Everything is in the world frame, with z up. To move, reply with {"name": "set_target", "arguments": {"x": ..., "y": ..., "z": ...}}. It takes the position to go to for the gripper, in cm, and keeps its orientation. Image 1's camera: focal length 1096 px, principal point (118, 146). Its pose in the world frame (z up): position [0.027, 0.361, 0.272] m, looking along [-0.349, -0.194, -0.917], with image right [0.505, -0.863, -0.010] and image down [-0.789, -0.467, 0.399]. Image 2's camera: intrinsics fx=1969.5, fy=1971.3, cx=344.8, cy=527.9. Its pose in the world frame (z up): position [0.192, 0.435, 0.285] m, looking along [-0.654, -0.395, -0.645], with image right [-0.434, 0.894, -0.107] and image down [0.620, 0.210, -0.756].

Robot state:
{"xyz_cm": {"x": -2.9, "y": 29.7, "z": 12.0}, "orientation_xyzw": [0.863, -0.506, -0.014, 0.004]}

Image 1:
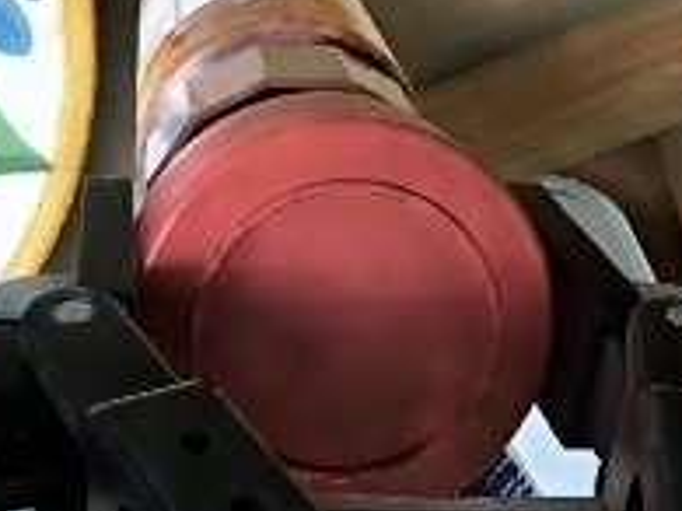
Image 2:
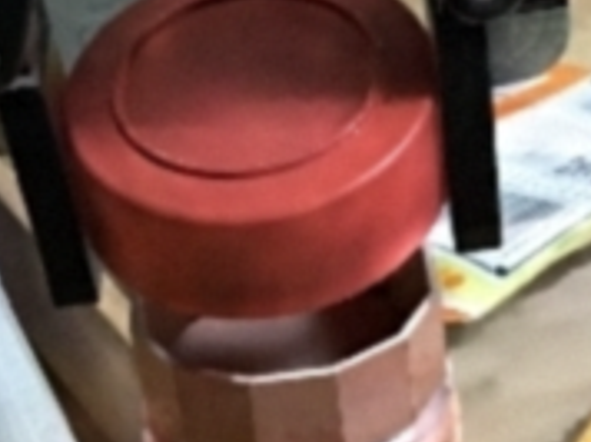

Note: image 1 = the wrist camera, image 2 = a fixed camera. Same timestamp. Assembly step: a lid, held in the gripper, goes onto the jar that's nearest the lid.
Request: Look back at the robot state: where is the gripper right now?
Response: {"x": -2.9, "y": 29.7, "z": 12.0}
